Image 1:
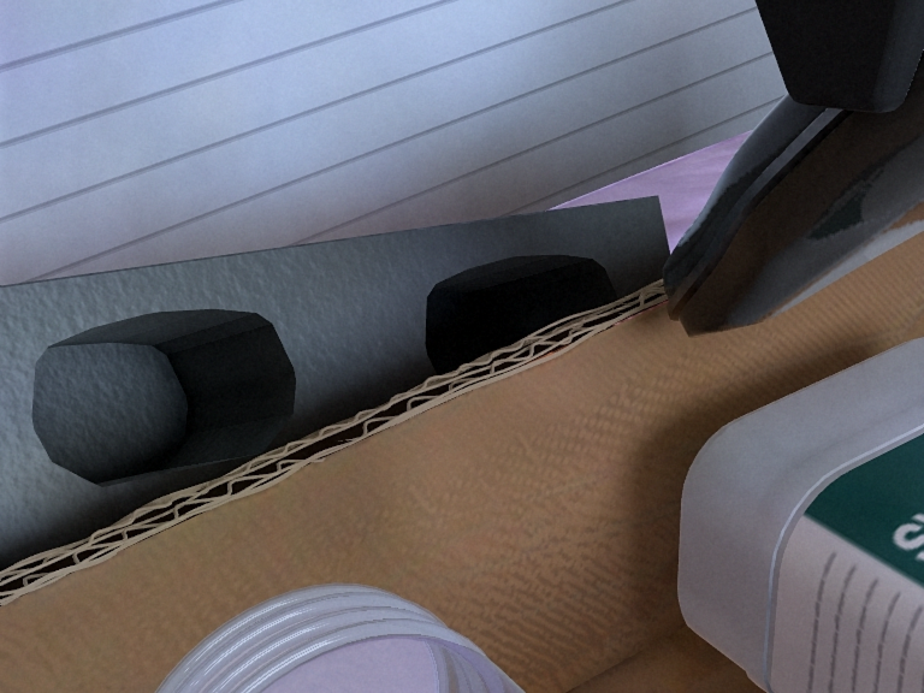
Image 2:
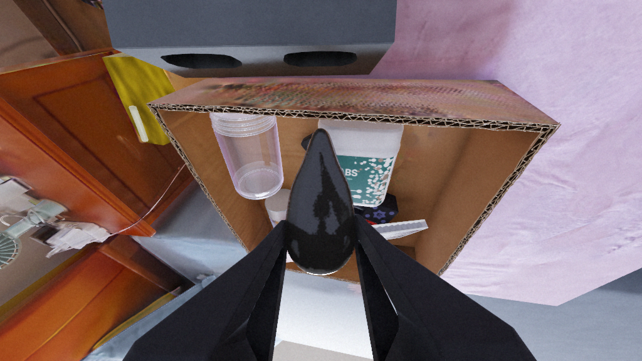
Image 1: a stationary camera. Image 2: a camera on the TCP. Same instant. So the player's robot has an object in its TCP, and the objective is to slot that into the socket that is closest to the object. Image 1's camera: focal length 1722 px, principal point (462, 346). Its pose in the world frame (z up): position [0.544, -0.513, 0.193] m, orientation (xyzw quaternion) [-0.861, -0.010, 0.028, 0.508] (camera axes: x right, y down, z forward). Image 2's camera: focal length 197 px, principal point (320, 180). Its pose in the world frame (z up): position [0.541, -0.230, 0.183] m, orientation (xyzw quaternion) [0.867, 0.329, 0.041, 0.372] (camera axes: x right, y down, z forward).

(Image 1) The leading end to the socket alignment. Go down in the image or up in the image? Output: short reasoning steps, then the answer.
Leading end at (680, 313), socket at (527, 324)
Gap along the axis ≈ 37.2 mm
Pushed straight in, it lands at (530, 346)
Its miss has a component of 21.8 px down in the image
Scale that way ≈ 6.08 px/mm
Offset = 21.8 / 6.08 = 3.6 mm
=> up

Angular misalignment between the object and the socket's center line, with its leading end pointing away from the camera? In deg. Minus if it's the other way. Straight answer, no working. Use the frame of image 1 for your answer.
0

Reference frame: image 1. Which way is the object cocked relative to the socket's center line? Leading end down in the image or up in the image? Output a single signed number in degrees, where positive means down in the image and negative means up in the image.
19
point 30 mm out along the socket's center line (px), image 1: (645, 296)
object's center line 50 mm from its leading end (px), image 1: (904, 133)
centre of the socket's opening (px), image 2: (320, 59)
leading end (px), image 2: (320, 128)
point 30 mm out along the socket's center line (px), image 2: (321, 116)
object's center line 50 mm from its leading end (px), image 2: (320, 210)
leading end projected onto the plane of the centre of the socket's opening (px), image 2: (319, 61)

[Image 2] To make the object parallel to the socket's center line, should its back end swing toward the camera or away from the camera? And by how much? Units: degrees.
away, 19 degrees

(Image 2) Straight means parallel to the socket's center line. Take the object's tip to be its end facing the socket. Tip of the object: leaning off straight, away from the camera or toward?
Away

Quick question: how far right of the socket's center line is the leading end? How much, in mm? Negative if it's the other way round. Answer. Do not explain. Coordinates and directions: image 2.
-0.3
